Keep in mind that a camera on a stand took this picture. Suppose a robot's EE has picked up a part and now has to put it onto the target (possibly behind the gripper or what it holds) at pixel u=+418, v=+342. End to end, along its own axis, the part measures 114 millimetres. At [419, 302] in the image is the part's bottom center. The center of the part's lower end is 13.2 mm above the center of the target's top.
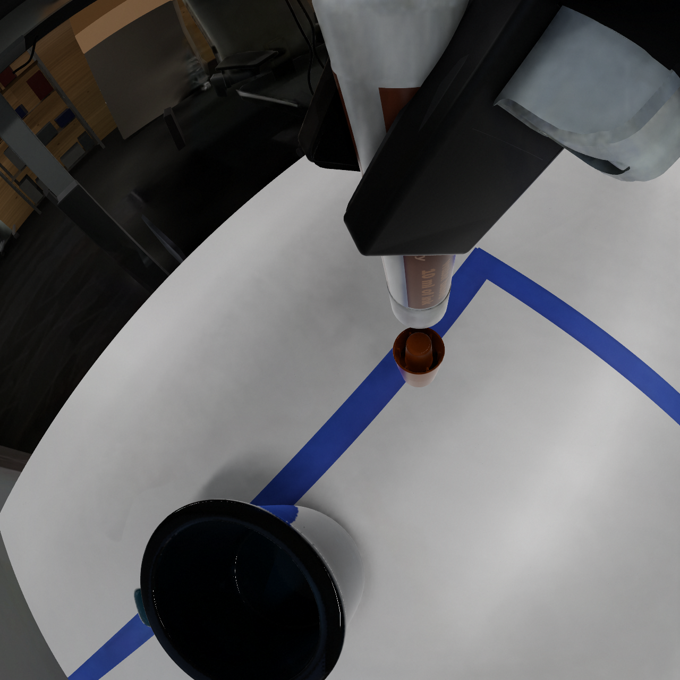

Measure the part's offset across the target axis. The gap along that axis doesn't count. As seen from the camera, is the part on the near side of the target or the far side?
far

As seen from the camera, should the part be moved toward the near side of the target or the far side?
near

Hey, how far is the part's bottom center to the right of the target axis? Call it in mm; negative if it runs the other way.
0.4

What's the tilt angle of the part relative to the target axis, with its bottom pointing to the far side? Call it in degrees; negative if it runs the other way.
8.9

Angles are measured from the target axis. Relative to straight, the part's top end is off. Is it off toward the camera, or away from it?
toward

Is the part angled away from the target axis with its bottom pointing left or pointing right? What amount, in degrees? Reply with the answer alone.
0.2 deg left

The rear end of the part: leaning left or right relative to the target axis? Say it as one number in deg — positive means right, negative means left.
0.2

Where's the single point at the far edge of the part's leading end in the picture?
[418, 276]

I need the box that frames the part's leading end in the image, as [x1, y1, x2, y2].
[391, 276, 447, 329]

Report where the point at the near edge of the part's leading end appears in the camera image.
[419, 329]

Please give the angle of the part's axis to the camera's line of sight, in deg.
21.7

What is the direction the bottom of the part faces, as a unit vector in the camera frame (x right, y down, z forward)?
[0.22, 0.27, 0.94]

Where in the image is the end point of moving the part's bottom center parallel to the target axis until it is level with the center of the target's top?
[419, 321]
